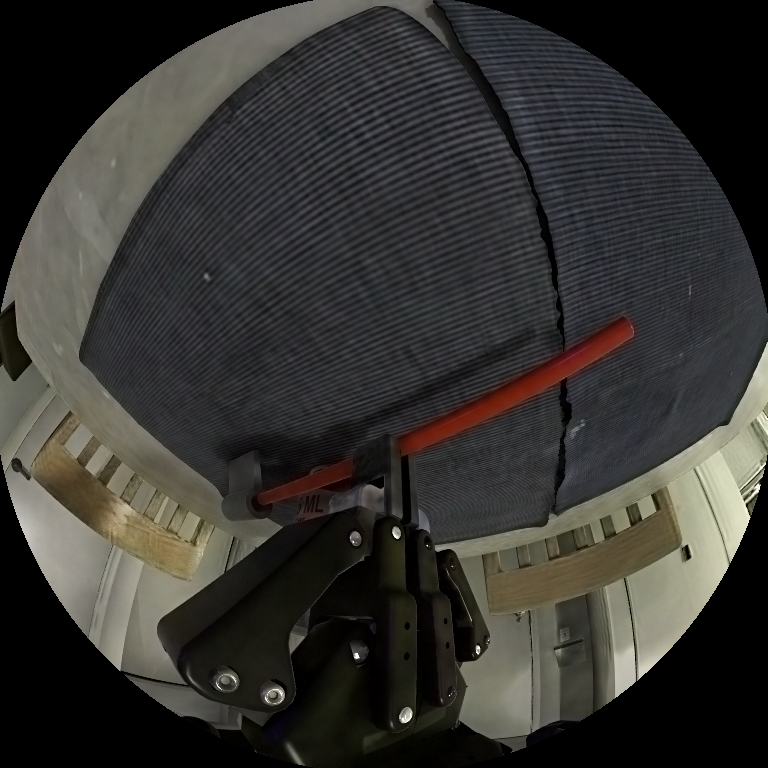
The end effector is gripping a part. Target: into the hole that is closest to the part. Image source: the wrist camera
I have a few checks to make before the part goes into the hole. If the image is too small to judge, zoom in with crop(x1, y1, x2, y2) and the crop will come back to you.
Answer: crop(200, 450, 300, 550)
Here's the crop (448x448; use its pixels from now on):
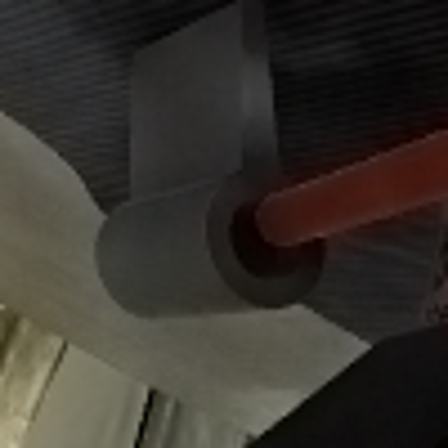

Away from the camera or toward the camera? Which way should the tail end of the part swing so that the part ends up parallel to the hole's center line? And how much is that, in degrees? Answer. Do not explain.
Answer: 3° away

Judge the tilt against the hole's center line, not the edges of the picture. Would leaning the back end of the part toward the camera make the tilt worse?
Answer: Yes

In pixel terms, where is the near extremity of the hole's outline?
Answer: (231, 245)

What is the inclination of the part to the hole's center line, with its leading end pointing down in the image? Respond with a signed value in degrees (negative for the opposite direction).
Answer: 3

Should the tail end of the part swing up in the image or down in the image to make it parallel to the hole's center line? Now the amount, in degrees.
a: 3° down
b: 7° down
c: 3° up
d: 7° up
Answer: a

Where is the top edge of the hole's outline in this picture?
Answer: (256, 195)

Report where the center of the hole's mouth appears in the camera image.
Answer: (267, 238)

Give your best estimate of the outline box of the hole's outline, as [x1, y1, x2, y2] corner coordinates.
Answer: [230, 195, 303, 281]

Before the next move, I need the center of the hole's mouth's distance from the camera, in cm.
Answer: 20.5 cm

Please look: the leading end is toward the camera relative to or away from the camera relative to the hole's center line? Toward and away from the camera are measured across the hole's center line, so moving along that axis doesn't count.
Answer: away

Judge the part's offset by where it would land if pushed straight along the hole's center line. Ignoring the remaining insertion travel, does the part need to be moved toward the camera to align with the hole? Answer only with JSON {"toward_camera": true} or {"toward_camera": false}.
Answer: {"toward_camera": true}

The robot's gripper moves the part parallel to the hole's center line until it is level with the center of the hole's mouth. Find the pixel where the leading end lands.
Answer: (271, 223)

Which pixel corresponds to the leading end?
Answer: (278, 221)

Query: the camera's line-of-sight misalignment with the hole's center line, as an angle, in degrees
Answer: 32

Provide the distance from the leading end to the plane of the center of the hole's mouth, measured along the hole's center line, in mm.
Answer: 2

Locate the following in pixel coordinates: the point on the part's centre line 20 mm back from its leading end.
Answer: (341, 200)

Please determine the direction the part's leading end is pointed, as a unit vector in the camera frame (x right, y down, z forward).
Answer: [-0.78, 0.46, 0.43]
